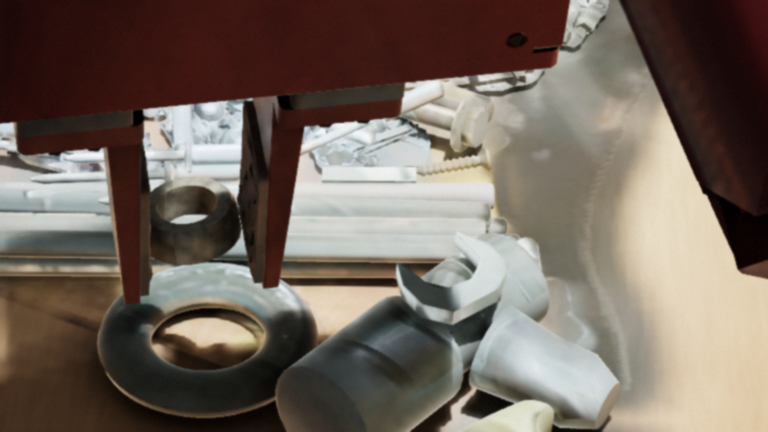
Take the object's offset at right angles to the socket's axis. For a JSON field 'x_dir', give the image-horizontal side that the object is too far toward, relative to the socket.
left
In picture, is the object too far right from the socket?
No
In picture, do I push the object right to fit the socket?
Yes
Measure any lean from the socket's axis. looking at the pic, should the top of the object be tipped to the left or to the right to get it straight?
right
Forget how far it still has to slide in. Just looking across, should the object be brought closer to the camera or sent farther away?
farther away
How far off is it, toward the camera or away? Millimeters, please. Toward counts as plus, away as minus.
+6.6 mm
